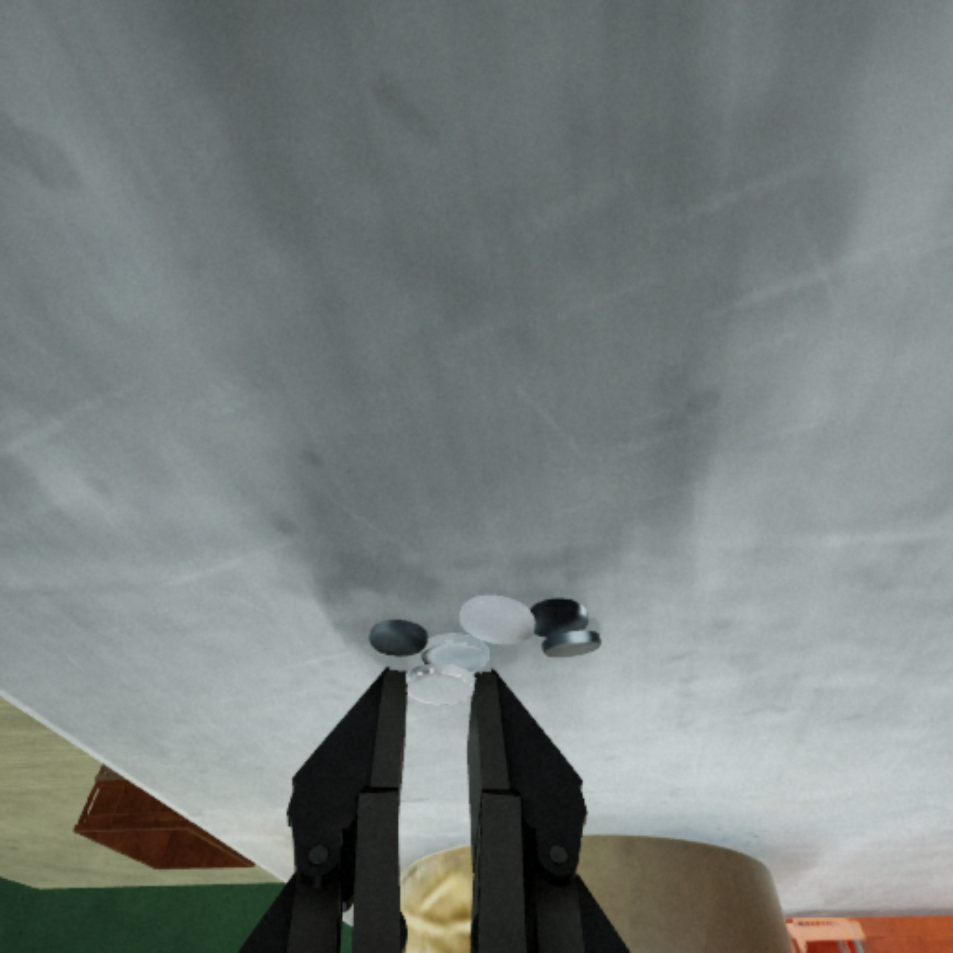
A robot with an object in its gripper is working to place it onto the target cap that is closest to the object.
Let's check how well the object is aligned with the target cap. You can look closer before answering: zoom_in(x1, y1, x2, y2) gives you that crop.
zoom_in(360, 560, 550, 750)
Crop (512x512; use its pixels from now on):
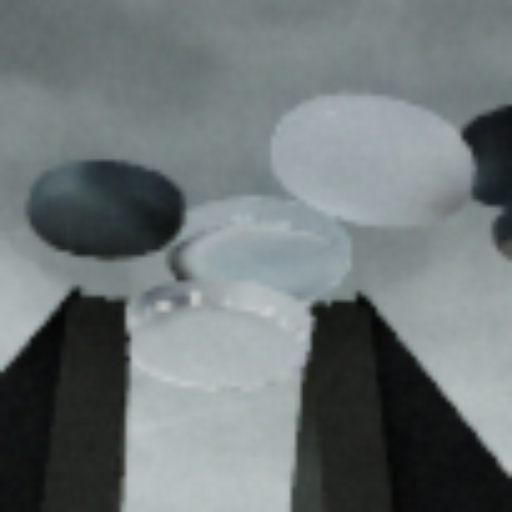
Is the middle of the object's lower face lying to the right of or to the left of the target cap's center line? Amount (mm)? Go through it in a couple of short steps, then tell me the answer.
Leading end at [219, 324], target cap at [257, 267]
Gap along the axis ≈ 7.3 mm
Pushed straight on, it lands at [222, 257]
Its miss has a component of 35.4 px to the left
Scale that way ≈ 9.69 px/mm
Offset = 35.4 / 9.69 = 3.7 mm
Answer: 3.7 mm left
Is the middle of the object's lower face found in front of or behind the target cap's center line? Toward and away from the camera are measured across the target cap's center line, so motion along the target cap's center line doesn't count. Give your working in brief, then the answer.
Leading end at [219, 324], target cap at [257, 267]
Gap along the axis ≈ 7.3 mm
Pushed straight on, it lands at [222, 257]
Its miss has a component of 9.3 px toward the viewer
Scale that way ≈ 4.68 px/mm
Offset = 9.3 / 4.68 = 2.0 mm
Answer: in front
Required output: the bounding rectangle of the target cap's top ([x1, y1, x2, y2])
[164, 221, 349, 311]
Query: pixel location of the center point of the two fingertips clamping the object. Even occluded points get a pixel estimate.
[212, 414]
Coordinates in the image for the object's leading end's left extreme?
[122, 319]
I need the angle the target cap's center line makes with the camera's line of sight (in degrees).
63
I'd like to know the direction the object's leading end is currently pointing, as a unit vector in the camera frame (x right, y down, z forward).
[0.03, -0.71, 0.70]
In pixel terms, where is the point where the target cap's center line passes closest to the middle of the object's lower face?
[255, 335]
